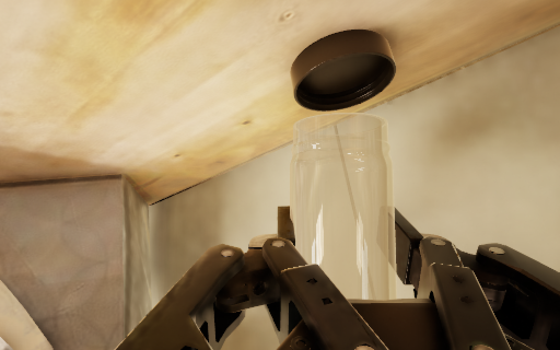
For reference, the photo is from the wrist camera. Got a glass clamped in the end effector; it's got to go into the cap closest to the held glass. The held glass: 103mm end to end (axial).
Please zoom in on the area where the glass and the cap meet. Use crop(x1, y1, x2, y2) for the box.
crop(180, 10, 520, 350)
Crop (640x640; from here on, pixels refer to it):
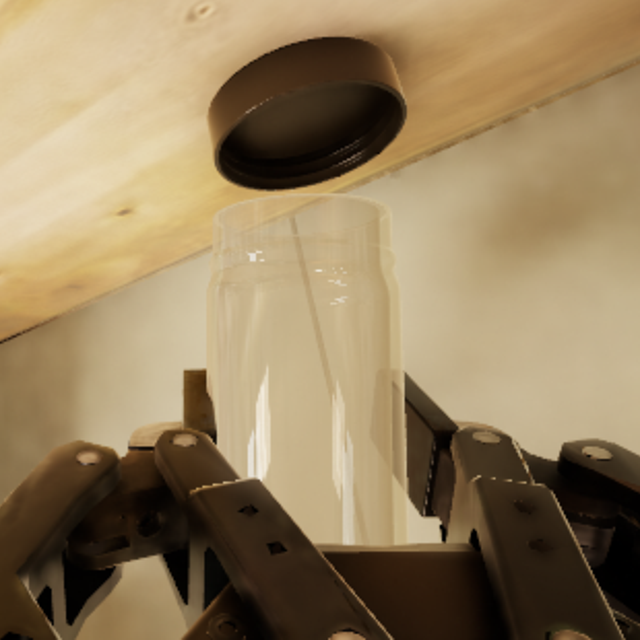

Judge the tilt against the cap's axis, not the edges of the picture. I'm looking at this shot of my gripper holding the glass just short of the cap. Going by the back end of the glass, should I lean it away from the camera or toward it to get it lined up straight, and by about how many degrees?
Toward the camera, 9°

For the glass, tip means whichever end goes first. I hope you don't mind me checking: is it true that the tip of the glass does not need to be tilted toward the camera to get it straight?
Yes

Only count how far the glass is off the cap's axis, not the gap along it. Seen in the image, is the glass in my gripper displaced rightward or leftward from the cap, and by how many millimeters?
Leftward, 7 mm

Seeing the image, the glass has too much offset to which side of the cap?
The left

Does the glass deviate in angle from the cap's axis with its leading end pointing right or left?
right

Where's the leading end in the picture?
x=299, y=217

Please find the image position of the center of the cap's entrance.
x=308, y=143

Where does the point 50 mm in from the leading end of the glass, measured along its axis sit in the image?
x=302, y=414

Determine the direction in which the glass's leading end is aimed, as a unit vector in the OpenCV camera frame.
[0.00, -1.00, 0.09]

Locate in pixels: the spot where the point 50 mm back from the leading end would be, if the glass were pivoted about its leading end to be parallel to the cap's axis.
x=344, y=410

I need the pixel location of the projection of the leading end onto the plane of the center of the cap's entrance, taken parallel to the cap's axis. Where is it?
x=283, y=150
